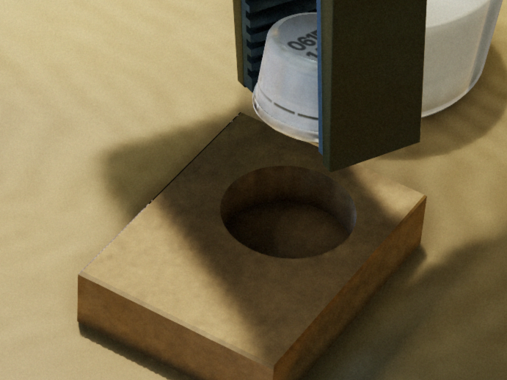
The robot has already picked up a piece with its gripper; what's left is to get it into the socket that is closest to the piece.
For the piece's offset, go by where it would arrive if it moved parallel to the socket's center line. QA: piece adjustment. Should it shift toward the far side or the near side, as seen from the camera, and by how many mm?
Near side, 3.0 mm
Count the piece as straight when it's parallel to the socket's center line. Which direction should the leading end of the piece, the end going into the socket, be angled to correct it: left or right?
right
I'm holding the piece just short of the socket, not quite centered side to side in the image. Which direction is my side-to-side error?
Rightward.
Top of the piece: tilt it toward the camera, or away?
Toward
